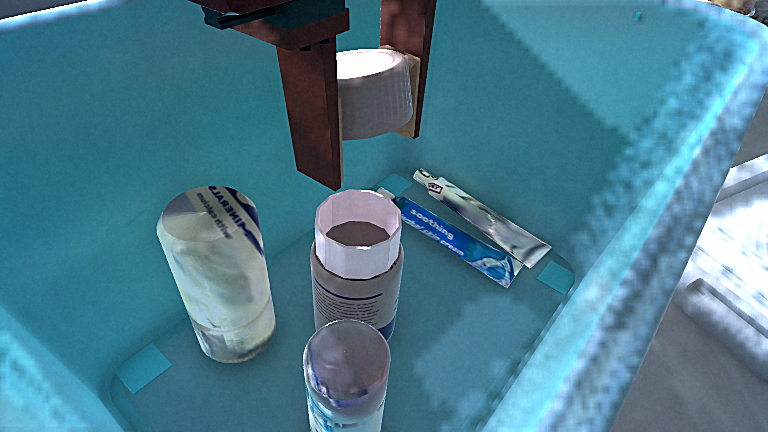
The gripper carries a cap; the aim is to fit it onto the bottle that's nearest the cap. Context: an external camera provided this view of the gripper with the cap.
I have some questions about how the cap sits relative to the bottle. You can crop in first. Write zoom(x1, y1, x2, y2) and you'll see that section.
zoom(200, 20, 510, 330)
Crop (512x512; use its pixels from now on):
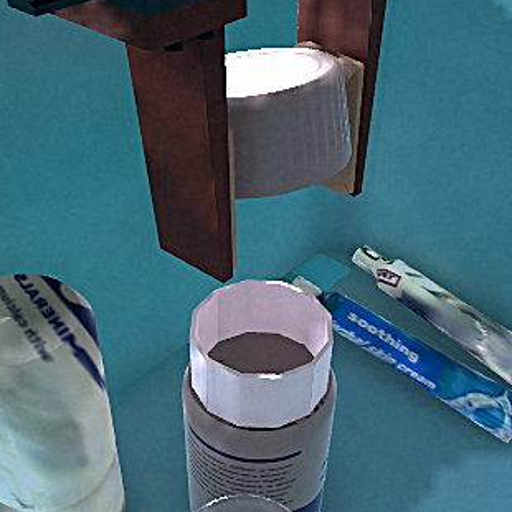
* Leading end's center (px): x=264, y=162
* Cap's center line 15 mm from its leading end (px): x=255, y=106
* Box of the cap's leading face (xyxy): [177, 131, 351, 199]
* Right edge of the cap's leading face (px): x=351, y=151
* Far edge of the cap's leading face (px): x=267, y=132
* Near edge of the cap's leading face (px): x=259, y=198
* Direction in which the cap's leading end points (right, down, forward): [0.12, 0.83, 0.55]
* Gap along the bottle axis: 39 mm
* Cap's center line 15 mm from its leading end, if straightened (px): x=265, y=110
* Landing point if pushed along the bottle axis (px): x=260, y=275

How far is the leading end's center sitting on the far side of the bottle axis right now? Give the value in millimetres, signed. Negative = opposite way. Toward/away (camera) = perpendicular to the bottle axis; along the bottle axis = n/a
+22

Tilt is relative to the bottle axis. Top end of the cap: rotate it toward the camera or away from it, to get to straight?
Toward
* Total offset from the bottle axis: 22 mm
